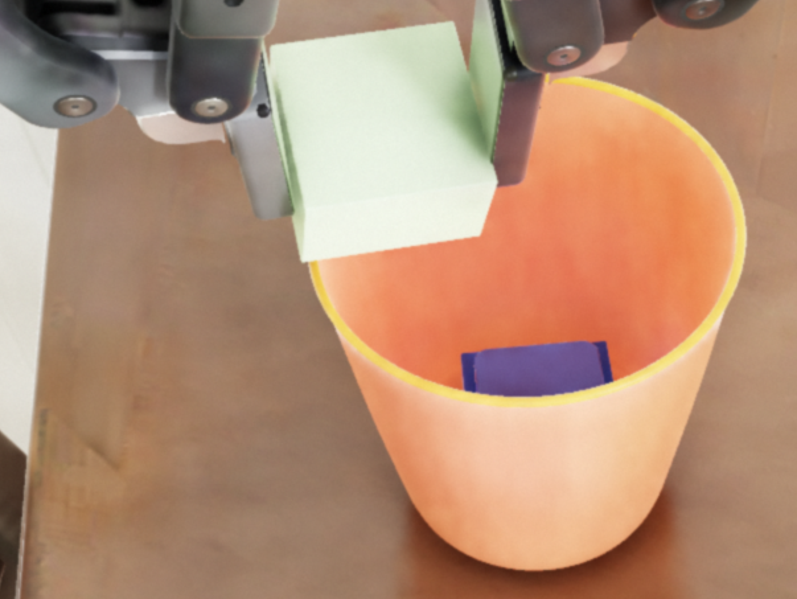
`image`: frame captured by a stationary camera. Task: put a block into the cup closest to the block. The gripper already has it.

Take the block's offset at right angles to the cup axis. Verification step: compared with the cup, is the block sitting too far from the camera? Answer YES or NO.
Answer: YES

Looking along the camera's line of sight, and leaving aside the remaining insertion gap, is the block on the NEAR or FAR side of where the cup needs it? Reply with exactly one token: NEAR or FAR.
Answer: FAR
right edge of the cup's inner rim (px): (732, 199)

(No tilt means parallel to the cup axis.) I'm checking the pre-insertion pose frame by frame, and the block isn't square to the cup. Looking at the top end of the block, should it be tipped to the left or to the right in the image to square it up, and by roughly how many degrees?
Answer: To the left, about 10°

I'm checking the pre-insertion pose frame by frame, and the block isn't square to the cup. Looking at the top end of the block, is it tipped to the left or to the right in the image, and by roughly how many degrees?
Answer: To the right, about 10°

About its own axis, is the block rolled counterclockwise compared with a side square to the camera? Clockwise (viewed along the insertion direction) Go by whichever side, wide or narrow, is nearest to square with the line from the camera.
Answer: yes

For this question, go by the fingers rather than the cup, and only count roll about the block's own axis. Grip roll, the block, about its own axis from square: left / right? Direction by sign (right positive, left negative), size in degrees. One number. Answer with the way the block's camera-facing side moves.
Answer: 4
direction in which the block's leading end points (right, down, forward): [-0.05, 0.42, 0.91]

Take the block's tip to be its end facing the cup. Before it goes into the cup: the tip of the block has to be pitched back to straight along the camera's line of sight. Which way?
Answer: Toward the lens

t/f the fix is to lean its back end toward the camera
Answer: false
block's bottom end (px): (372, 170)
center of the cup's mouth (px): (521, 224)
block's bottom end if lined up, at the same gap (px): (518, 177)
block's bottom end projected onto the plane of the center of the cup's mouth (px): (380, 216)

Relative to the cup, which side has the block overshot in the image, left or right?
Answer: Left

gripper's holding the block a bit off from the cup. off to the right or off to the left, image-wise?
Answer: to the left
